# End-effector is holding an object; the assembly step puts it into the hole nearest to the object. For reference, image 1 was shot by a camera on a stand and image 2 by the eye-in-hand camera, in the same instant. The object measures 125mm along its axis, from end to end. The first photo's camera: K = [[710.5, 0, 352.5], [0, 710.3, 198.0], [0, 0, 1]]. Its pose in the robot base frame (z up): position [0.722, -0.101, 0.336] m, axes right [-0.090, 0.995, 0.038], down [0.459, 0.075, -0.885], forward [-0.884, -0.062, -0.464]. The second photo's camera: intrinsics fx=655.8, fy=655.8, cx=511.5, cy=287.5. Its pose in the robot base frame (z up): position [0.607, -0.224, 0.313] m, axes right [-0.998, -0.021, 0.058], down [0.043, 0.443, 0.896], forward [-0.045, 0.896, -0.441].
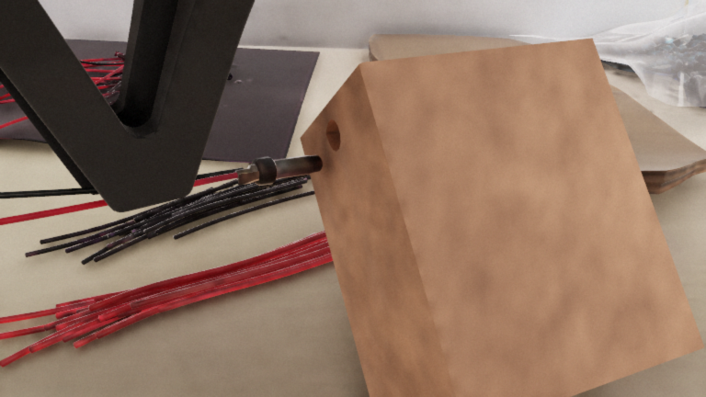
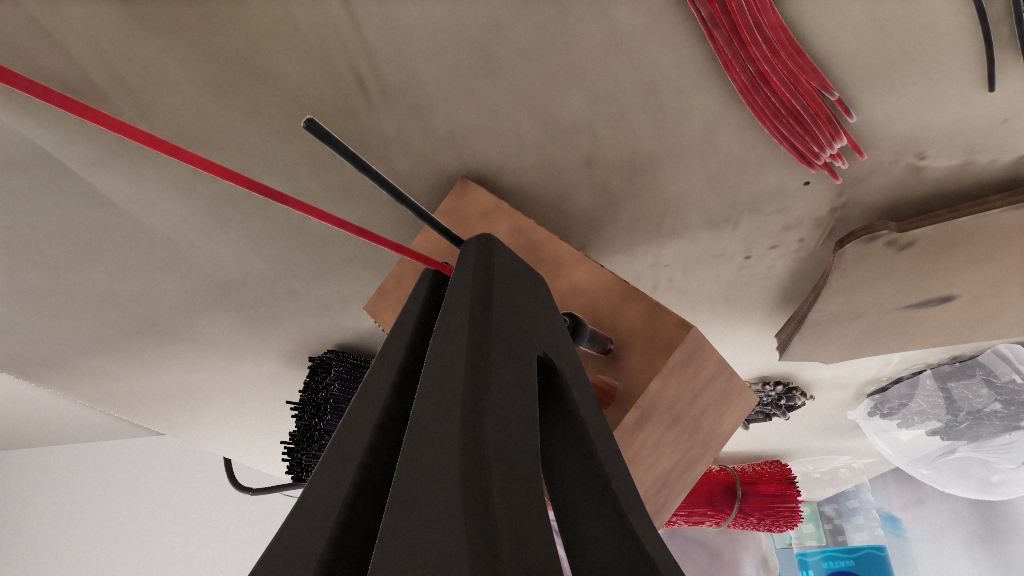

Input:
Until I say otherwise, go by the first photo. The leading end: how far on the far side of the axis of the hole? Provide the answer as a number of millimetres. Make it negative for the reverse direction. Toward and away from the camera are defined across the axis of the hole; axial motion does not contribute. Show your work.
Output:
The first photo: leading end at (320, 162), hole at (333, 135)
The second photo: leading end at (606, 347), hole at (599, 392)
Let g be the gap along the axis, d the offset away from the first photo's camera, and s the offset downward in the first photo
s ≈ 5.3 mm
In the first photo it looks 3.6 mm out along the axis: 0.92 g + 0.39 d - 0.01 s = 3.6
In the second photo it looks -7.5 mm across the axis (down is positive): -0.91 d - 0.42 s = -7.5
Solving: g = 1.5 mm, d = 5.8 mm
Answer: +5.8
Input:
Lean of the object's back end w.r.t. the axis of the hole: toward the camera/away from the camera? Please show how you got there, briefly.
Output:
If it were straight, the object would be seen about 68° from end-on
It's seen about 63° from end-on
Its back end leans 68 - 63 = 5° toward the camera, so its leading end points away from the camera
Answer: Toward
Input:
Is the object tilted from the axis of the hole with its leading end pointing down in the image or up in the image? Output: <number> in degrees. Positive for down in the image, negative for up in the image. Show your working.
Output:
Leading end at (320, 162)
50 mm back along its center line: (72, 199)
If it were straight, that would be at (70, 204)
The difference has a component of 4.4 px up in the image
At about 5.54 px/mm, that's 4.4 / 5.54 = 0.8 mm
Its back end leans asin(0.8 / 50) = 1° that way, so its leading end points down in the image
Answer: +1
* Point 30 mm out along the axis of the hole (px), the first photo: (187, 156)
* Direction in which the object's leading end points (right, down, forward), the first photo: [0.86, -0.16, 0.49]
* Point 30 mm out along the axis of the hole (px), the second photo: (514, 342)
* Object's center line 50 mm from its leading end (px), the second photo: (413, 253)
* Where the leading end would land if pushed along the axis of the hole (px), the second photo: (610, 349)
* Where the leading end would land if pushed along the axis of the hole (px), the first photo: (326, 161)
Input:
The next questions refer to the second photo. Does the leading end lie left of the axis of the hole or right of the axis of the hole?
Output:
Right
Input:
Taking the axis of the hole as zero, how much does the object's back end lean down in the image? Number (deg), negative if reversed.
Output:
+4
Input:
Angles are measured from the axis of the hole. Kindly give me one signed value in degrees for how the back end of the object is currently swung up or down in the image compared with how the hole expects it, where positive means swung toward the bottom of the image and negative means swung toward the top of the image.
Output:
+4°
